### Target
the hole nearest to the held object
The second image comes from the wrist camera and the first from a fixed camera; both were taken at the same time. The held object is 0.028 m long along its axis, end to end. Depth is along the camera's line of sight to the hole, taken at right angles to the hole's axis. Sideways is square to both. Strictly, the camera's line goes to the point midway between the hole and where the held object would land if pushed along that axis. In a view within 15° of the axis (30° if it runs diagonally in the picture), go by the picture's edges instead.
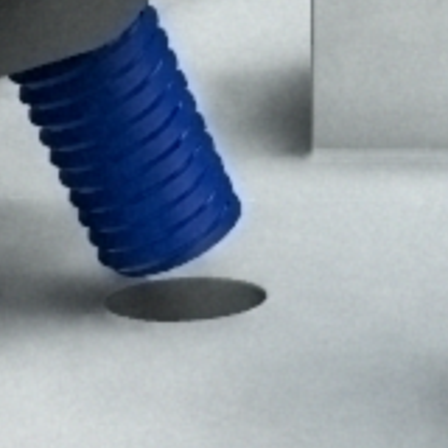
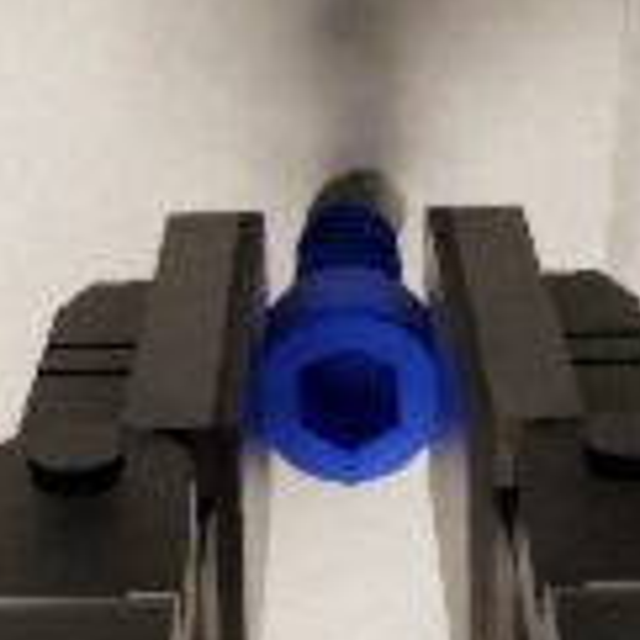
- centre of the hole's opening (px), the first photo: [185, 297]
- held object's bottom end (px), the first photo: [170, 235]
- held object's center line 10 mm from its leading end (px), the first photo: [97, 76]
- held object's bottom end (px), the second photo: [347, 251]
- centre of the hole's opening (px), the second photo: [358, 217]
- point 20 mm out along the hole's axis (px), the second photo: [446, 370]
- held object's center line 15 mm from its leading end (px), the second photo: [348, 323]
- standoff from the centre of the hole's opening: 4.1 mm
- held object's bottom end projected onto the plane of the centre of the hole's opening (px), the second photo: [331, 222]
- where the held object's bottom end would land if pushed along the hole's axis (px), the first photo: [173, 308]
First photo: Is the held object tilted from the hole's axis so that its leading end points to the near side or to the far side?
far side
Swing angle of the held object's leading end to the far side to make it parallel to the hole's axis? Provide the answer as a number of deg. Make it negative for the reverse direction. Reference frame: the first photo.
-13.2
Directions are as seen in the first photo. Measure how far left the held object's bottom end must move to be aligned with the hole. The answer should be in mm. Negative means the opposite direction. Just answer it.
-0.7
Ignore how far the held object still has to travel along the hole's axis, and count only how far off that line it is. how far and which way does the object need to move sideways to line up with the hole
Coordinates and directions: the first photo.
0.7 mm right
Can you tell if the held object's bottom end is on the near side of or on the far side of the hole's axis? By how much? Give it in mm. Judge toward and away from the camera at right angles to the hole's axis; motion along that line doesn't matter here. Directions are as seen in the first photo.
2.2 mm to the near side
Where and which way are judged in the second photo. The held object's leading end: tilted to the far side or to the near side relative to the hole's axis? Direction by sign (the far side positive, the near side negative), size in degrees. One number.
+22.9
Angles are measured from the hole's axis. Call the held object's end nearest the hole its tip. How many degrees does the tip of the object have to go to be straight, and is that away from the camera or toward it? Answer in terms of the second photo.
22.9°, toward the camera
